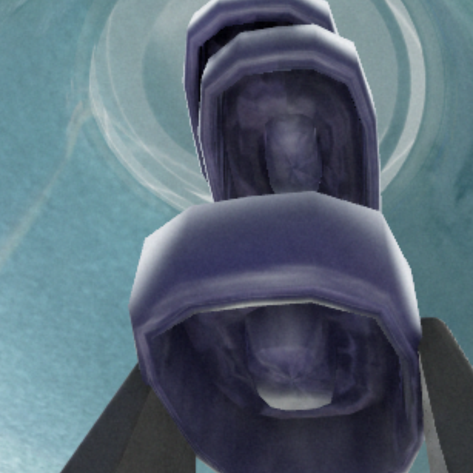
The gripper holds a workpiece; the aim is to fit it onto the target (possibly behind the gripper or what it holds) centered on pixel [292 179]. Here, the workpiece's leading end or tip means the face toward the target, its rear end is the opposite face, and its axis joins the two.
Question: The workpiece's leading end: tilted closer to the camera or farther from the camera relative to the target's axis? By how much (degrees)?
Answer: closer, 10°
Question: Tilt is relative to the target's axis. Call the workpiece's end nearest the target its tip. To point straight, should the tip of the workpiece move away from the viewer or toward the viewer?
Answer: away
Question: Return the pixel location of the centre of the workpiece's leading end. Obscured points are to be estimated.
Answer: (292, 318)
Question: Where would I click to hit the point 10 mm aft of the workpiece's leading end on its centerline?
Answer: (292, 388)
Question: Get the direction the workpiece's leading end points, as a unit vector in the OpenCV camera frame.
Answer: [0.02, -0.66, 0.75]
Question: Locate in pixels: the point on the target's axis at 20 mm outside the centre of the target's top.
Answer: (290, 250)
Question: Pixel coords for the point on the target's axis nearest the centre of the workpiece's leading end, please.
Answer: (289, 315)
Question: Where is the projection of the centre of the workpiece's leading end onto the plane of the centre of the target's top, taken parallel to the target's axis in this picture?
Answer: (295, 181)
